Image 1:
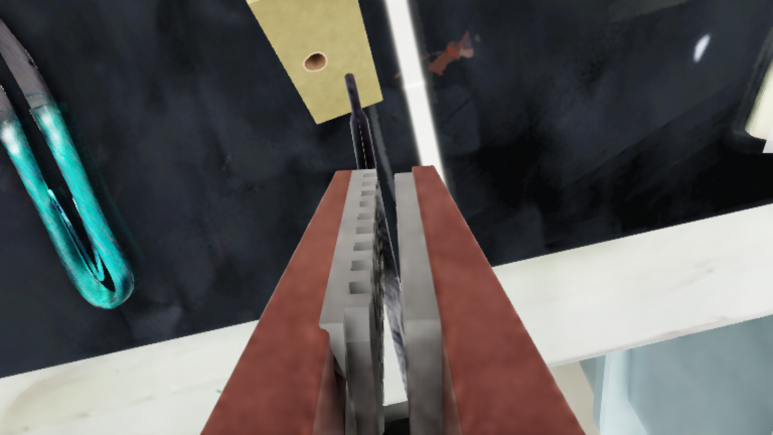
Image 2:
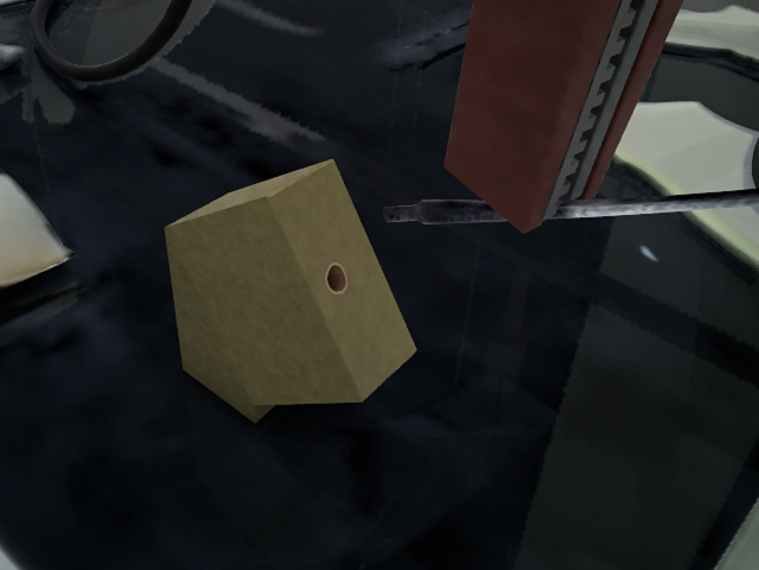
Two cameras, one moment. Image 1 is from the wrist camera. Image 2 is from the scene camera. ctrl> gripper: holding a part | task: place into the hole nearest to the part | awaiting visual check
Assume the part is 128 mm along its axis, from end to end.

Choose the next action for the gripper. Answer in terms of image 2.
Swing the part's rear end 7.3 deg toward the top of the picture and 4.3 deg to the far side, pivoting on its leading end. Shift the part 10.3 mm toward the bottom of the picture and 3.4 mm to the near side. Then guide it straight in.
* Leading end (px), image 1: (349, 76)
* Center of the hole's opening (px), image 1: (315, 62)
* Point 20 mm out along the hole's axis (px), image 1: (339, 133)
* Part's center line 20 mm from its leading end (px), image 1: (369, 167)
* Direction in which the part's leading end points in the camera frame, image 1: [-0.22, -0.95, 0.22]
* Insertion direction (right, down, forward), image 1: [-0.31, -0.90, 0.32]
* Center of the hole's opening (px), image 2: (336, 278)
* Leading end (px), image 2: (386, 214)
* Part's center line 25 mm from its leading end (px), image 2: (487, 208)
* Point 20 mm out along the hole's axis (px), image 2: (410, 265)
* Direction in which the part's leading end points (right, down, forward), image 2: [-0.69, -0.02, 0.72]
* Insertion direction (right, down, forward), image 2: [-0.72, 0.12, 0.68]
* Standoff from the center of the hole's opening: 13.6 mm
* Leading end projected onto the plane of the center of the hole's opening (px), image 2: (337, 226)
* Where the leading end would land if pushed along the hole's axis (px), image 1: (331, 25)
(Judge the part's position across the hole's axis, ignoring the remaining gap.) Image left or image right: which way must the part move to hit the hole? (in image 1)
Image left
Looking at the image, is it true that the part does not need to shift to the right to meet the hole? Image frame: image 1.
Yes
